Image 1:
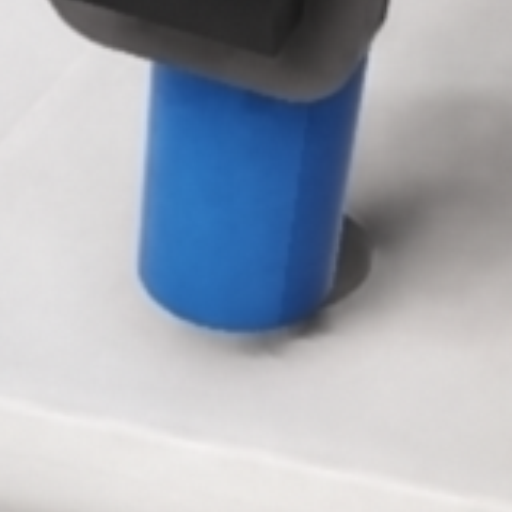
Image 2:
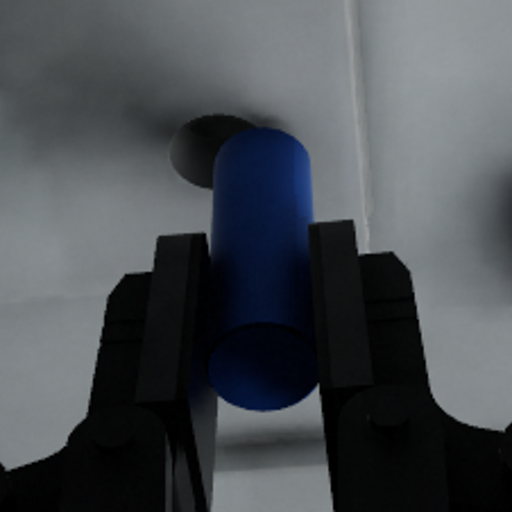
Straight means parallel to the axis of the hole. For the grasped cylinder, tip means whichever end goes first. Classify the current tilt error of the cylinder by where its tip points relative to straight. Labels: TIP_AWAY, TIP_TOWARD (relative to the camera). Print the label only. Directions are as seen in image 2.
TIP_AWAY

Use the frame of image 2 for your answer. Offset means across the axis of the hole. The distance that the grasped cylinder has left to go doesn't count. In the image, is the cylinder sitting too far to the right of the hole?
Yes
